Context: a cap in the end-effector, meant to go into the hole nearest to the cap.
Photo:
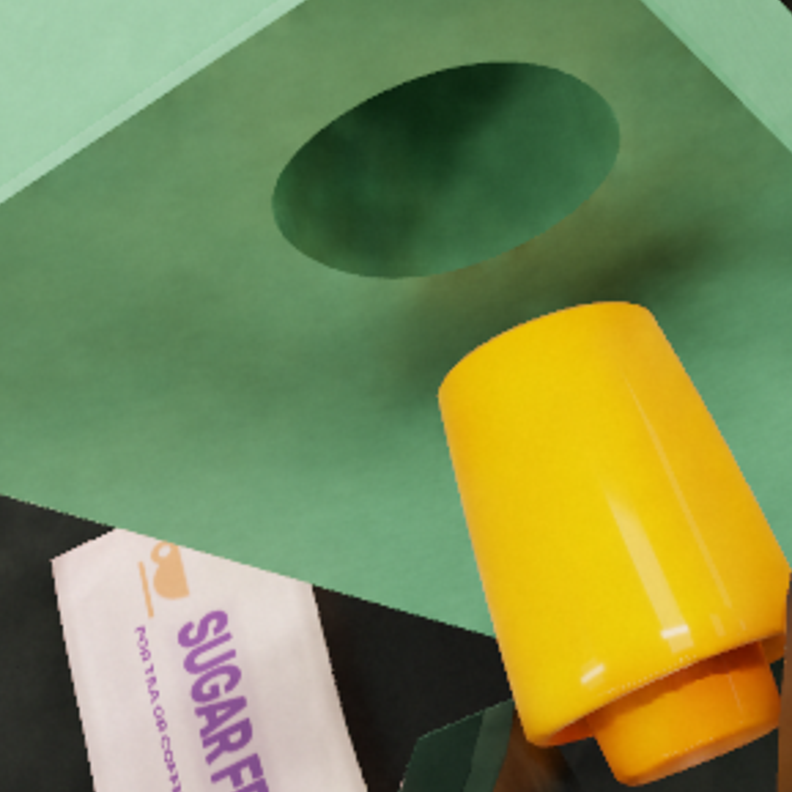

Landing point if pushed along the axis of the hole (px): (516, 272)
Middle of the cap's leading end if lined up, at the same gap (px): (479, 266)
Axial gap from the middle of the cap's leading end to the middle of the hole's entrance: 0.6 cm
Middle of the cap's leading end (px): (544, 354)

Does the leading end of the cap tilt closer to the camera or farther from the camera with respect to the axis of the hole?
Closer

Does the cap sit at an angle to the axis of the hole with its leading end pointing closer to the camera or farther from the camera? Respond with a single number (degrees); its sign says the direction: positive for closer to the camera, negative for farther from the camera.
8
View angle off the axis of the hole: 57 degrees
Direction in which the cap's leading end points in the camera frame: [-0.35, -0.88, 0.32]

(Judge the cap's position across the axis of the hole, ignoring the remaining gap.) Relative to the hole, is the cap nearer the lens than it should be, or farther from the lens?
Farther
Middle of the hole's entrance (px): (450, 178)
